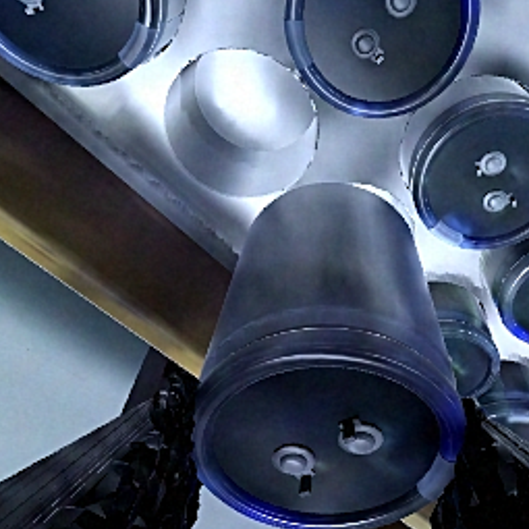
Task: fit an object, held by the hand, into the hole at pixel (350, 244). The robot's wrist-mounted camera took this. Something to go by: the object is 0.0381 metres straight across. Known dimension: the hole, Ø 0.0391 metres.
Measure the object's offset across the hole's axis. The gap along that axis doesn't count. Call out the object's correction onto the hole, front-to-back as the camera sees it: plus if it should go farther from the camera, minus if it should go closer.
+17.7 mm
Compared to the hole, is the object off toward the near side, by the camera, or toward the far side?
Toward the near side, 17.7 mm.
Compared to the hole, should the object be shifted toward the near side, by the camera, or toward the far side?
Toward the far side, 17.7 mm.
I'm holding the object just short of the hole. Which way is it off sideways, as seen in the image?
Left.
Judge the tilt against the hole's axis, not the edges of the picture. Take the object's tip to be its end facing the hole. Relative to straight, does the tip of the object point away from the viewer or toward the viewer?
away
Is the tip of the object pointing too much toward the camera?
No
